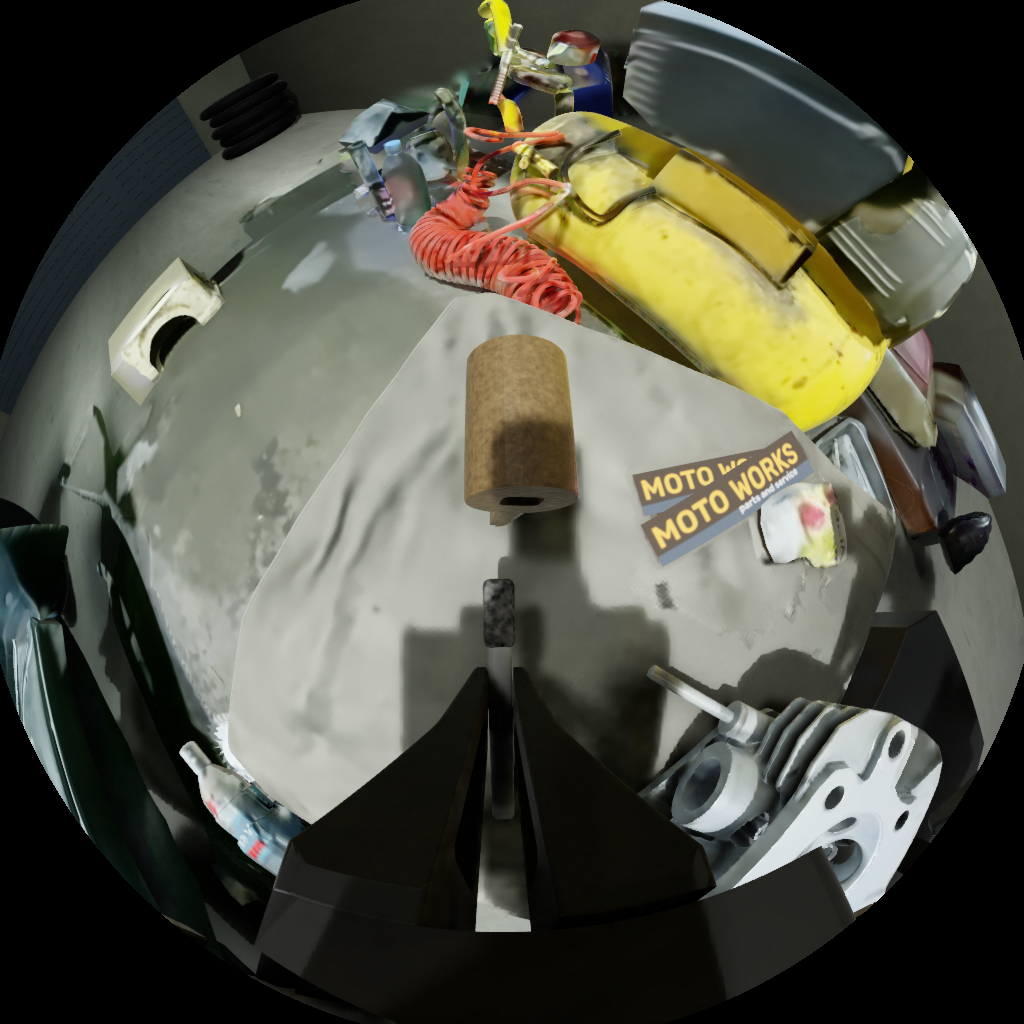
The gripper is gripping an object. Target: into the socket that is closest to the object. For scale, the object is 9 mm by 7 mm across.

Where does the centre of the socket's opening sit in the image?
(521, 501)
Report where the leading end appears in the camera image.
(498, 578)
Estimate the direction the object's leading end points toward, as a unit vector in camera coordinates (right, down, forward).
[-0.02, -0.98, 0.20]
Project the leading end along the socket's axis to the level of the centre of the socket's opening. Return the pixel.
(496, 505)
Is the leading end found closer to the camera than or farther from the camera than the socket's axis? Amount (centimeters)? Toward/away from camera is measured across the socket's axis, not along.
farther, 0.4 cm
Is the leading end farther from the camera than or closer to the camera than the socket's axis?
farther
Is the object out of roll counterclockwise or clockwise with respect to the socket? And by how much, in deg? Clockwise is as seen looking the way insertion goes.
counterclockwise, 4°
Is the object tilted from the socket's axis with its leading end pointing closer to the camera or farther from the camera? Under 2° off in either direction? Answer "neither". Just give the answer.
neither
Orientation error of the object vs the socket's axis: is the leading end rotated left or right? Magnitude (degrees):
right, 1°
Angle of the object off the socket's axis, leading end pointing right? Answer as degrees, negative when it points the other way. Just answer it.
1
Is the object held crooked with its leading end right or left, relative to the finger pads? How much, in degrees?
0°
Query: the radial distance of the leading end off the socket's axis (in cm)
0.8 cm
